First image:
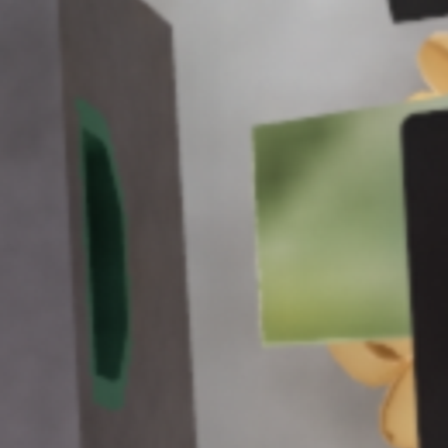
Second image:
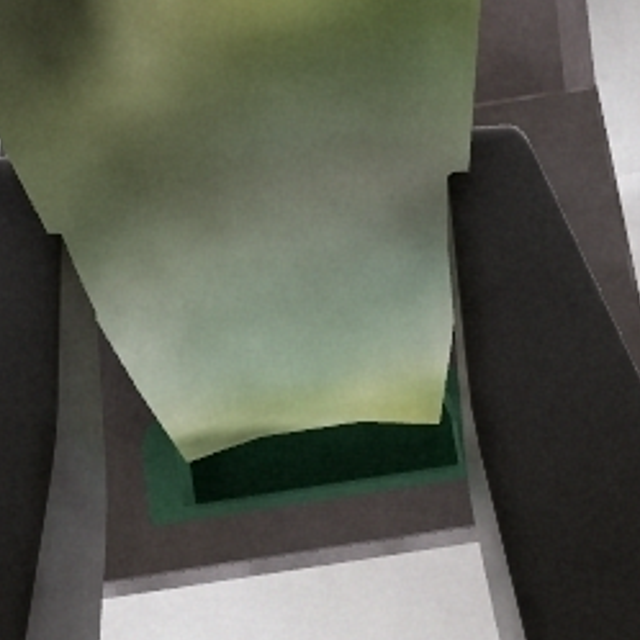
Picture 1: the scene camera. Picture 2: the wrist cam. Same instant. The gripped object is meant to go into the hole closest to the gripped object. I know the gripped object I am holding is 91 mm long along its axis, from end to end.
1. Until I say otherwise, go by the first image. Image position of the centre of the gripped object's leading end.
(253, 239)
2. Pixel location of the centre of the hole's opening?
(107, 259)
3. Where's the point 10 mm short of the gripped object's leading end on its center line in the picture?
(384, 228)
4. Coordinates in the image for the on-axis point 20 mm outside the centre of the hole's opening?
(351, 223)
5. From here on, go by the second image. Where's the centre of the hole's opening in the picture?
(313, 425)
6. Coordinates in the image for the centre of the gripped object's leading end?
(308, 409)
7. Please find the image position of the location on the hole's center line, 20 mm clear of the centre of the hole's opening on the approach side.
(300, 398)
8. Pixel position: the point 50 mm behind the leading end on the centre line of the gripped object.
(249, 122)
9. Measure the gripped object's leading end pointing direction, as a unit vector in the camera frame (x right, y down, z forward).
[0.10, 0.50, 0.86]
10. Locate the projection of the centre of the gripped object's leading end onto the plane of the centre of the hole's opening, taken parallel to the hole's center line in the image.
(315, 424)
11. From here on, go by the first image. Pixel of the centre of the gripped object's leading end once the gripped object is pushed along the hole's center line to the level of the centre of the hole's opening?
(107, 261)
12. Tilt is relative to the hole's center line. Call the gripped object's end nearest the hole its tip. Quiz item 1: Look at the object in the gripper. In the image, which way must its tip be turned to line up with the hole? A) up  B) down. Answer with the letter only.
B
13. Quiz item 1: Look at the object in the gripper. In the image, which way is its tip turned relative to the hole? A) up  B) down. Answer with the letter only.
A
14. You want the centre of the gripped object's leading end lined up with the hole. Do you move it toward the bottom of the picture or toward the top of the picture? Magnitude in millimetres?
up, 0.1 mm
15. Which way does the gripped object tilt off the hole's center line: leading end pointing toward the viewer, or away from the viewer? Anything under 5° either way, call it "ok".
toward
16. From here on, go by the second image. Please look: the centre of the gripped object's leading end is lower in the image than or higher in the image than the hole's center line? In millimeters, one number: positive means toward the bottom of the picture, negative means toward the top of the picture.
0.0
